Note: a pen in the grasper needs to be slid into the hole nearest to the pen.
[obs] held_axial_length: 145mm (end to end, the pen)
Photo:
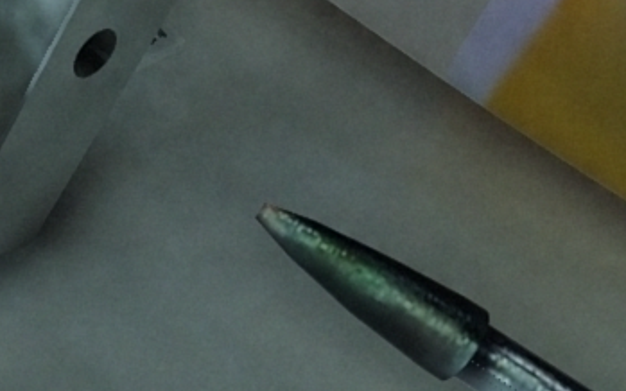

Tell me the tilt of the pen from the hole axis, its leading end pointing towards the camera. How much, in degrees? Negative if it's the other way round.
9

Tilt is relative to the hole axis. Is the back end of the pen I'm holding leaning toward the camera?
No.

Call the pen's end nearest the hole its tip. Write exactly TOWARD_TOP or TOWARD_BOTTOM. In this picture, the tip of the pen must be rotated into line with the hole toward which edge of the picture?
TOWARD_TOP

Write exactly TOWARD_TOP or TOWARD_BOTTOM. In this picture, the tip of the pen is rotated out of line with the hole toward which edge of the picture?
TOWARD_BOTTOM

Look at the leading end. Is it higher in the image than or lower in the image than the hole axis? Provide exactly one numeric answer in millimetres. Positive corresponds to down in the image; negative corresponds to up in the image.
1.2

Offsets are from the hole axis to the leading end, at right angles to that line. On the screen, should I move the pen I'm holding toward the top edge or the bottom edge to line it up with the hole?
top
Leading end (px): [260, 210]
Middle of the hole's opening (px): [95, 53]
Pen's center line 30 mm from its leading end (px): [470, 346]
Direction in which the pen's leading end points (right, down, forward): [-0.83, -0.53, 0.17]
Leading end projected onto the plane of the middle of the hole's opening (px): [93, 63]
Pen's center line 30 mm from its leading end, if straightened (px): [455, 383]
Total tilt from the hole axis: 13°
